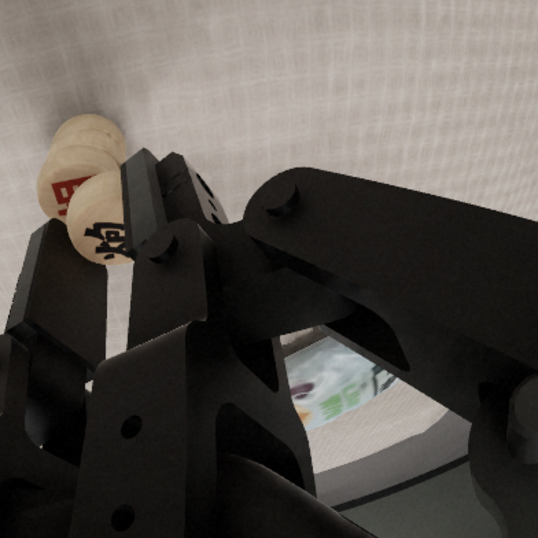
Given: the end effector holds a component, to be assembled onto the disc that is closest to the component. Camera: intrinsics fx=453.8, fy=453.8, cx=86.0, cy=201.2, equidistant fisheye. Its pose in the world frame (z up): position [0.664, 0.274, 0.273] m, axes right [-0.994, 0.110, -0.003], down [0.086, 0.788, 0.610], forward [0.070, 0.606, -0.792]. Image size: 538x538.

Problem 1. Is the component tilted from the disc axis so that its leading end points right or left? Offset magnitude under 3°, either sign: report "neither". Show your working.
Leading end at [113, 206]
10 mm back along its center line: [118, 231]
If it were straight, that would be at [115, 231]
The difference has a component of 3.1 px right
At about 4.13 px/mm, that's 3.1 / 4.13 = 0.8 mm
Its back end leans asin(0.8 / 10) = 5° that way, so its leading end points left
Final answer: left
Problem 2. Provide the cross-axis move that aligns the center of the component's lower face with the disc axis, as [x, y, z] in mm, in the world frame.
[9.1, 1.6, 0.0]
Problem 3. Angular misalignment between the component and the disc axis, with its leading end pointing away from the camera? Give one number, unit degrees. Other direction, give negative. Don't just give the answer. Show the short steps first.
If it were straight, the component would be seen about 38° from end-on
It's seen about 39° from end-on
Its back end leans 39 - 38 = 1° away from the camera, so its leading end points towards the camera
Final answer: -1
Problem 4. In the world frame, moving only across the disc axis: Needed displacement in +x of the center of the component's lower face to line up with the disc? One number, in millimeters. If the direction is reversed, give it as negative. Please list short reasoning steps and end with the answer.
Move right ≈ -8.9 mm, along [-1.00, 0.08, 0.00]
Move away from the camera ≈ 2.4 mm, along [0.08, 1.00, 0.00]
x: -8.9 × -1.0 + 2.4 × 0.08 = 9.1 mm
Final answer: 9.1
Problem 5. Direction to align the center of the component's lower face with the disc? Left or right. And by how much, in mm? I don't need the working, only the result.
left, 8.9 mm
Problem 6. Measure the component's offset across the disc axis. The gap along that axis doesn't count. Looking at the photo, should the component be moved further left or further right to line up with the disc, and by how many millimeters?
Further left, 8.9 mm
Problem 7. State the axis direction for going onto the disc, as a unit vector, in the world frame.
[0.00, 0.00, -1.00]
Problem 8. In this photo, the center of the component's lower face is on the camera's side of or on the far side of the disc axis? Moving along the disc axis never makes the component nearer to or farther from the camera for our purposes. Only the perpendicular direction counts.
camera's side
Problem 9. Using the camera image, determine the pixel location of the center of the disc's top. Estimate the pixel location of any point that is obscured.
[79, 199]
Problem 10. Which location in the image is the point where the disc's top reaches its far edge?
[81, 231]
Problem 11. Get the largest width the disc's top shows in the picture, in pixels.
84 px
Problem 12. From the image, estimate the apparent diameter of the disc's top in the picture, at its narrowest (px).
67 px
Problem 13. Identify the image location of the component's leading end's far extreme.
[113, 239]
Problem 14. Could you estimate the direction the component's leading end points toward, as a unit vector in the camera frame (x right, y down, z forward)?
[-0.07, -0.61, 0.79]
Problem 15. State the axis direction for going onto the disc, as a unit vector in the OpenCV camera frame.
[0.00, -0.61, 0.79]
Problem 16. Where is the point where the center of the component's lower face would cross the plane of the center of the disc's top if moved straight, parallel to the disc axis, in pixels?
[112, 191]
